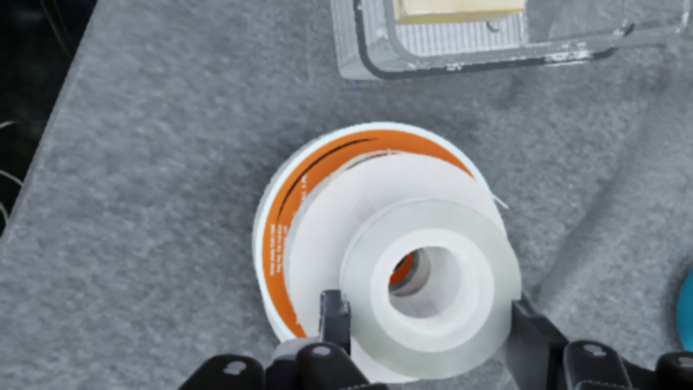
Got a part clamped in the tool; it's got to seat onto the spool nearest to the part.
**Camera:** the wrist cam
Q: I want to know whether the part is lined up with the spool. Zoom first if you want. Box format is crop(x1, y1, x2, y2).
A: crop(200, 20, 570, 390)
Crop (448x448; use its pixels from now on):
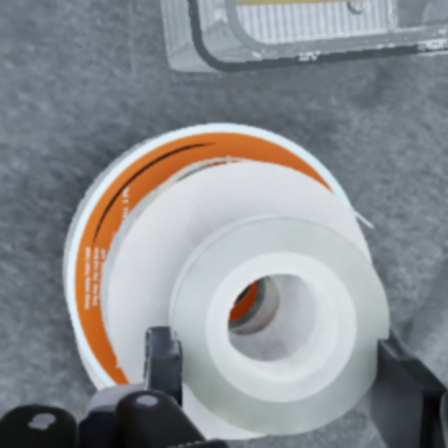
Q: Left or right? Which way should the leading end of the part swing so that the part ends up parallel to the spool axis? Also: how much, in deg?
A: Left, 11 deg
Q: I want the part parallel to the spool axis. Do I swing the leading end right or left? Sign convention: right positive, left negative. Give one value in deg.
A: -11
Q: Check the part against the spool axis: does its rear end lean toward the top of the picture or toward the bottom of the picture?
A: Up
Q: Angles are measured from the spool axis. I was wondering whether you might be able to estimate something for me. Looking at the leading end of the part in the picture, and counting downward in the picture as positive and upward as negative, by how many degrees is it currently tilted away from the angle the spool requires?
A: +3°
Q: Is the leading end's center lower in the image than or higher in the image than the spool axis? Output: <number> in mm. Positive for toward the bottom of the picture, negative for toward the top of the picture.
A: 0.2
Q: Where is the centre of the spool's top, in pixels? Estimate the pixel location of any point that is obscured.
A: (248, 302)
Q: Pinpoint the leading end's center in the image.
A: (267, 314)
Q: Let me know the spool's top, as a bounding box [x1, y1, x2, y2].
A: [107, 161, 375, 439]
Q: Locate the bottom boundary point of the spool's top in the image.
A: (246, 439)
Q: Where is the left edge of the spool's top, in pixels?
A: (107, 309)
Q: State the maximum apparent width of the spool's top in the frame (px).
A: 281 px
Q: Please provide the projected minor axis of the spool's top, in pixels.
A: 261 px
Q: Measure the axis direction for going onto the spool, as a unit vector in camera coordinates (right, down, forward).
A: [-0.23, -0.08, 0.97]
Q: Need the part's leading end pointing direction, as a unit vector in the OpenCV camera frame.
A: [-0.03, -0.02, 1.00]
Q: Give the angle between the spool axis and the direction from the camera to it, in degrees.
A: 23 deg
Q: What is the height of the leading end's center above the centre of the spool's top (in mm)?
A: 14.0 mm
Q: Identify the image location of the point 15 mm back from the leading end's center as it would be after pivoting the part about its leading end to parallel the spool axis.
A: (289, 327)
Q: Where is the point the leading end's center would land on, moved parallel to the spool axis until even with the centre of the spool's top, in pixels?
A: (249, 302)
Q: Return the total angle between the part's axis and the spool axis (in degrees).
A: 12 deg
